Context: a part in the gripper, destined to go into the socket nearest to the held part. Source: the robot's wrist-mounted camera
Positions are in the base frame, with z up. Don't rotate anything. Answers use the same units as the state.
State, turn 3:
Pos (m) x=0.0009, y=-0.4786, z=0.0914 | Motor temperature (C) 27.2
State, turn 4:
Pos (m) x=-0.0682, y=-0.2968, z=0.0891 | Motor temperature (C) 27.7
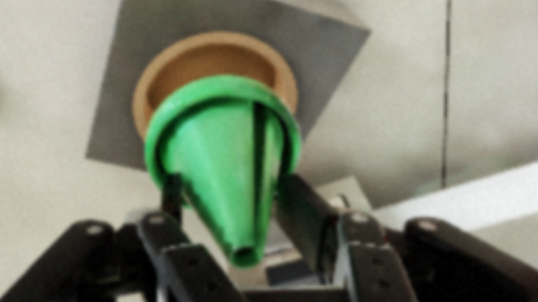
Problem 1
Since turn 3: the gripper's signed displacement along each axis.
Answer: x=-0.0691, y=0.1818, z=-0.0023
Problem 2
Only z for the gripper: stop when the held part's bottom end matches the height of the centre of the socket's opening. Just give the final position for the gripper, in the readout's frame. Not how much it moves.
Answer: x=-0.0682, y=-0.2968, z=0.0688
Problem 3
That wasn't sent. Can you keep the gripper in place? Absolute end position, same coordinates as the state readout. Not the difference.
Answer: x=-0.0682, y=-0.2968, z=0.0891
